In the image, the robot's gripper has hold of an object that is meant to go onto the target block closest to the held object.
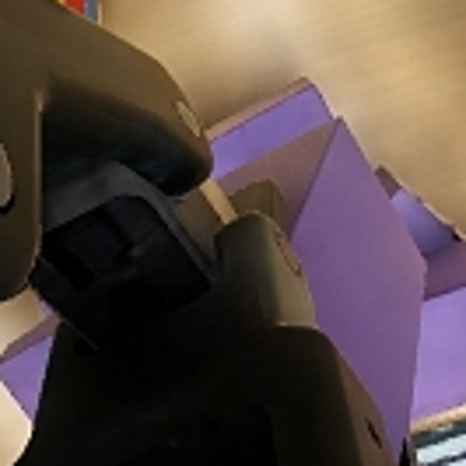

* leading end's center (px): (233, 261)
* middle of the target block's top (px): (237, 193)
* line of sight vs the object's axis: 32 degrees
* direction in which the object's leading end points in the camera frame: [0.25, -0.43, 0.87]
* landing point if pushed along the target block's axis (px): (235, 184)
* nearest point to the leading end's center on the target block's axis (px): (235, 274)
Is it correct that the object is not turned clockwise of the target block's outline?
Yes
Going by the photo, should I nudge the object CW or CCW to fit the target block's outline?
Nudge it 2° CW.
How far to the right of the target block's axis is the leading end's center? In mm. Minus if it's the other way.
-0.6
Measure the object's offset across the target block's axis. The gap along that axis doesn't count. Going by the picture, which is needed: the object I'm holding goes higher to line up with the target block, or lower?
lower
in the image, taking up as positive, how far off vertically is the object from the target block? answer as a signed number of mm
+2.8 mm
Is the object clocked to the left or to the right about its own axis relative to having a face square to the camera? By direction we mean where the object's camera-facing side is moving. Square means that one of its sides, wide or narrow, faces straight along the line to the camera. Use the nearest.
right
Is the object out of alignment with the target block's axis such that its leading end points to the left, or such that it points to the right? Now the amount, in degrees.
right, 14 degrees
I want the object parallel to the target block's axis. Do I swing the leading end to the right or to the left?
left
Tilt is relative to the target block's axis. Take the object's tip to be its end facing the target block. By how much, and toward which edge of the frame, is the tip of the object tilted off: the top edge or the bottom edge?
11° toward the top edge
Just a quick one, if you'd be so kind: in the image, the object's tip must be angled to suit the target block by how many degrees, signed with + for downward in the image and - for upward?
+11°
